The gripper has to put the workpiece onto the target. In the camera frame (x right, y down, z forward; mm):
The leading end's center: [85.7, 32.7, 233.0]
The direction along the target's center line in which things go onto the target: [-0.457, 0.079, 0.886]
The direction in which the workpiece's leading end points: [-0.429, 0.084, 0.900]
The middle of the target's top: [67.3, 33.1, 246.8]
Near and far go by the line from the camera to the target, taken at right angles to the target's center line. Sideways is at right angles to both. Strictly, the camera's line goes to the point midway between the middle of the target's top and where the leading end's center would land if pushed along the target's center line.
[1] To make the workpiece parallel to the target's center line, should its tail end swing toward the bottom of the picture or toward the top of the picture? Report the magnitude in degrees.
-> 0 deg
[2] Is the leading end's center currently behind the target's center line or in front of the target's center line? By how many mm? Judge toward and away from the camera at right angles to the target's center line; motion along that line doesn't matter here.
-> 10.1 mm behind
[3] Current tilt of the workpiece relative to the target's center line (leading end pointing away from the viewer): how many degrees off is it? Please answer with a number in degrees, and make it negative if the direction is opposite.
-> 2
